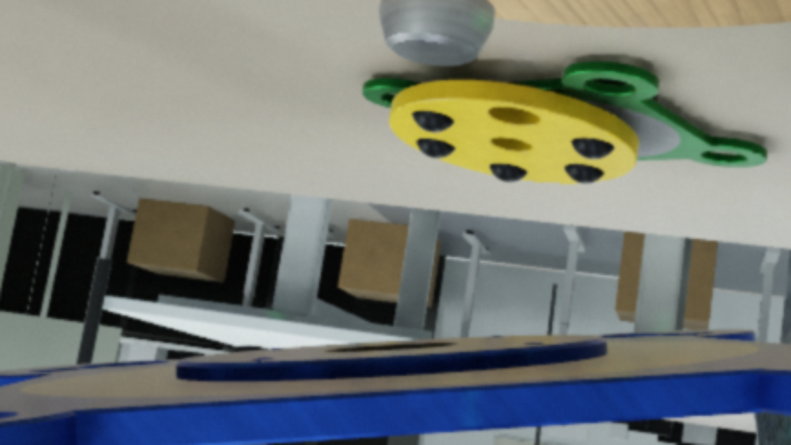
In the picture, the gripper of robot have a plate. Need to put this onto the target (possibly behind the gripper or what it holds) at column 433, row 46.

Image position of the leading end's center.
(392, 345)
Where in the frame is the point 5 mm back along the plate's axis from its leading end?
(394, 396)
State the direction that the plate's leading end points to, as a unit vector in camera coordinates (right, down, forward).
[-0.05, -1.00, 0.08]
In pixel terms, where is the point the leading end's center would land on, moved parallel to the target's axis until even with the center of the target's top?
(438, 47)
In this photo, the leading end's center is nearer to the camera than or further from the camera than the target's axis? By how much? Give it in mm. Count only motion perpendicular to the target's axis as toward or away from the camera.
0 mm
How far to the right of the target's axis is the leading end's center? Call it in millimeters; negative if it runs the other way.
0
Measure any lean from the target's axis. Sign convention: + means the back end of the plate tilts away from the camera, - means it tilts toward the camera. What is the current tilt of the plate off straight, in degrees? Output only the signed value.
+5
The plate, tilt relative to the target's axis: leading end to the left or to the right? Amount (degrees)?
left, 12 degrees
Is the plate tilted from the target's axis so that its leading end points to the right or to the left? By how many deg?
left, 12 degrees
